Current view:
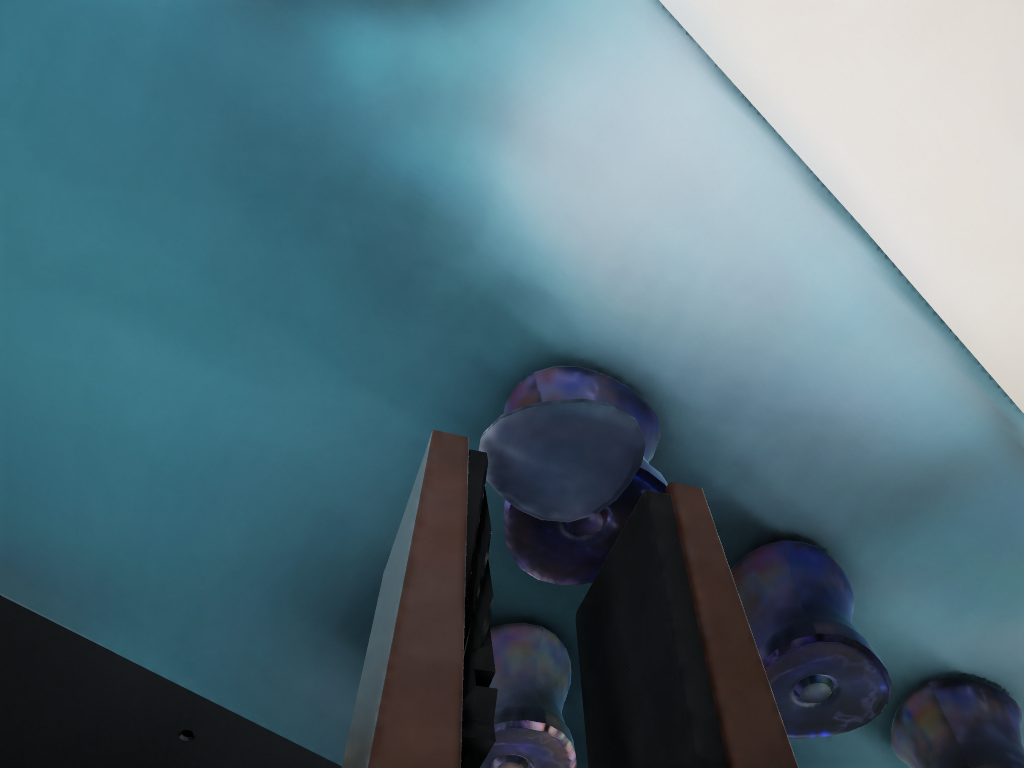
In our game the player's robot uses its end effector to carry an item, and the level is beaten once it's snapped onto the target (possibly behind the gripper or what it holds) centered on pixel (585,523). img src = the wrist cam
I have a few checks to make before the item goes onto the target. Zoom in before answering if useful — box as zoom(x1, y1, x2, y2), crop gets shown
zoom(330, 100, 940, 710)
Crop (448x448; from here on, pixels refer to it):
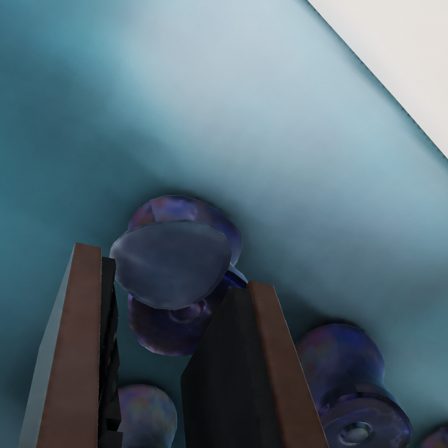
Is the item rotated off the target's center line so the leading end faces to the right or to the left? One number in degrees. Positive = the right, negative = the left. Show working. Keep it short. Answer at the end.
Leading end at (170, 261)
10 mm back along its center line: (174, 306)
If it were straight, that would be at (173, 300)
The difference has a component of 0.1 px to the right
At about 6.5 px/mm, that's 0.1 / 6.5 = 0.0 mm
Its tail end leans asin(0.0 / 10) = 0° that way
Answer: 0
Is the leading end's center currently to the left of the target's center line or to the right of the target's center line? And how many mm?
2.0 mm left
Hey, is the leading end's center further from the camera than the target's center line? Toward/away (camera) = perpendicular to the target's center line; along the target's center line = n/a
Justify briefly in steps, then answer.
Leading end at (170, 261), target at (187, 311)
Gap along the axis ≈ 2.0 mm
Pushed straight on, it lands at (169, 254)
Its miss has a component of 57.6 px nearer to the camera
Scale that way ≈ 4.55 px/mm
Offset = 57.6 / 4.55 = 12.7 mm
Answer: No
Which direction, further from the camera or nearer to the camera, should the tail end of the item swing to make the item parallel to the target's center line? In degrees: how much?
7° nearer
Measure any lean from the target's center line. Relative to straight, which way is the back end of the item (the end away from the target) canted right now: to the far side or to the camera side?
Far side
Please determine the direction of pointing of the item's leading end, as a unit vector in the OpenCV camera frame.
[-0.03, -0.63, 0.78]
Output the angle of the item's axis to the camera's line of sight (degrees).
43
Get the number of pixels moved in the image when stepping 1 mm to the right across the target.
5.6
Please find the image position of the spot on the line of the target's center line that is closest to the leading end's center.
(188, 318)
